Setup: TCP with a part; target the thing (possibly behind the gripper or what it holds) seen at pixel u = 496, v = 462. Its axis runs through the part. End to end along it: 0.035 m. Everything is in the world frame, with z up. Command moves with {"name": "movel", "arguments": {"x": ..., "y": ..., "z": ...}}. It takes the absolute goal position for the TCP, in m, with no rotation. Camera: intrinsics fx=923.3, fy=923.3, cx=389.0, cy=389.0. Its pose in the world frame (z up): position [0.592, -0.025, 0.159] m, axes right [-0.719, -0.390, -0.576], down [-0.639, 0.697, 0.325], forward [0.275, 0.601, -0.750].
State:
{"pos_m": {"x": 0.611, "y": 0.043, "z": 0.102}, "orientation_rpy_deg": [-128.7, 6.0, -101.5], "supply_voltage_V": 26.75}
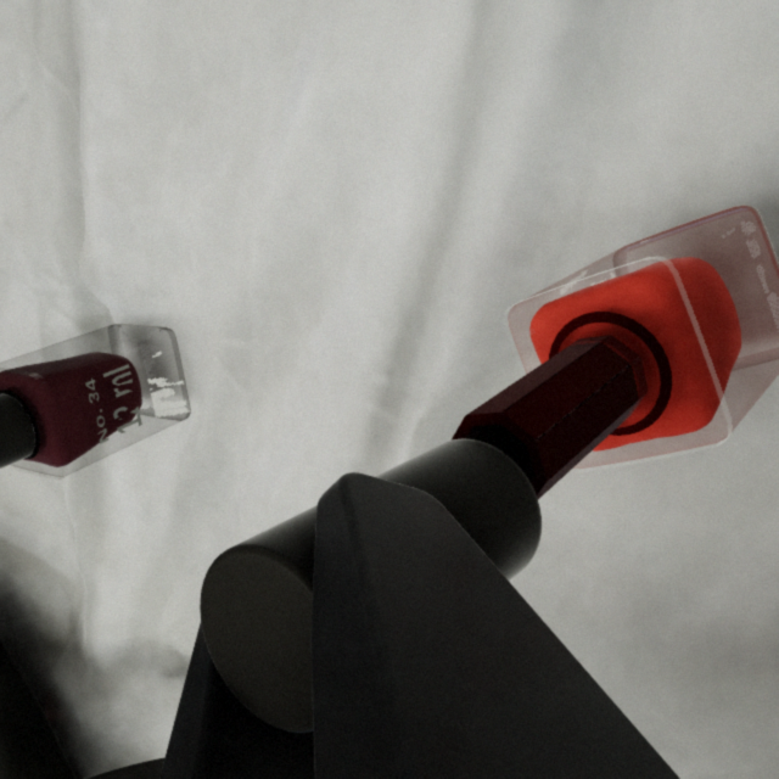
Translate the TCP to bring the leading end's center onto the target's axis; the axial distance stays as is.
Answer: {"name": "movel", "arguments": {"x": 0.613, "y": 0.039, "z": 0.102}}

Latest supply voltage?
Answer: 26.75 V
